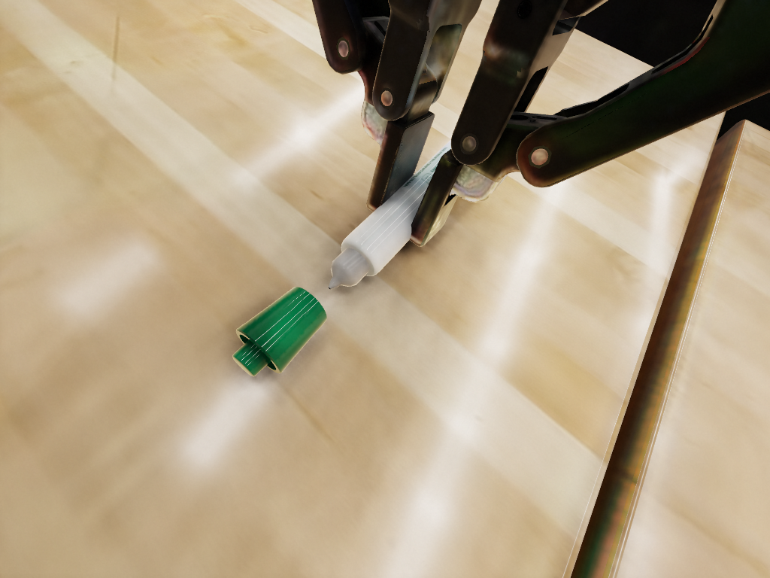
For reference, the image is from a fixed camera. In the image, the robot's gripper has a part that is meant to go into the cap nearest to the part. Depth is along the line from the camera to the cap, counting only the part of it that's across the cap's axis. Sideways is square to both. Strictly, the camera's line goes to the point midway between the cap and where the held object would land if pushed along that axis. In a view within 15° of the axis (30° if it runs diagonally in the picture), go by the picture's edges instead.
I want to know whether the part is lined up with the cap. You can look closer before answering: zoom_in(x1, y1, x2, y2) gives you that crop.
zoom_in(260, 160, 440, 340)
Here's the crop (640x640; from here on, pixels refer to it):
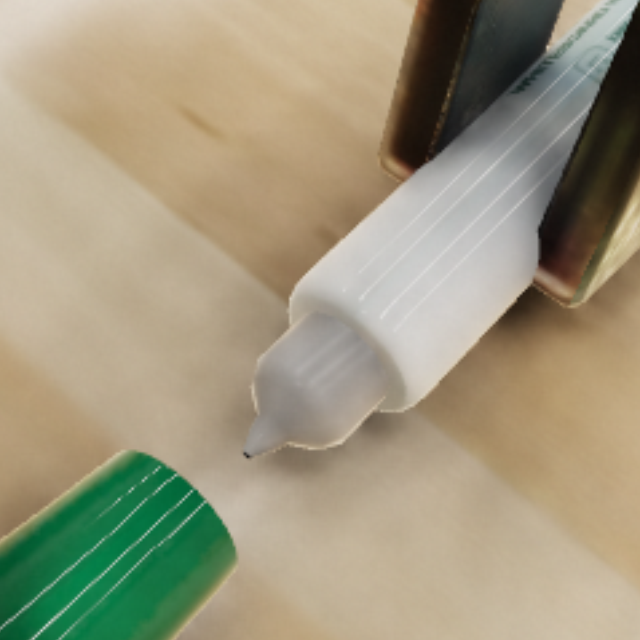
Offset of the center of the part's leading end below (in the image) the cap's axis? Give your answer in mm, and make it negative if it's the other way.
+0.5
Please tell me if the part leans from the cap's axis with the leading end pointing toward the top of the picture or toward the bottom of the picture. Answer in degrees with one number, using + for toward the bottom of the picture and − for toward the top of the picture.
+2
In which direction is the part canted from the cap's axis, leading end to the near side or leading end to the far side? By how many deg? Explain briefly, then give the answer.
Leading end at [246, 455]
50 mm back along its center line: [540, 161]
If it were straight, that would be at [527, 194]
The difference has a component of 33.6 px to the near side
At about 5.98 px/mm, that's 33.6 / 5.98 = 5.6 mm
Its tail end leans asin(5.6 / 50) = 6° that way, so its leading end points to the far side
Answer: Far side, 6°
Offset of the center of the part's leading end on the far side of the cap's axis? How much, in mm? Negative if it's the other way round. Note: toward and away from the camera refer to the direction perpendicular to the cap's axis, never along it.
+1.7
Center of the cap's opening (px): [178, 511]
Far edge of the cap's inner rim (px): [160, 528]
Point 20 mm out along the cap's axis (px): [317, 382]
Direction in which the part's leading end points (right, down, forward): [-0.61, 0.68, -0.41]
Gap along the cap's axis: 9.6 mm
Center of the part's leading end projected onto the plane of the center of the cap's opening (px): [177, 519]
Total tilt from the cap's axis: 7°
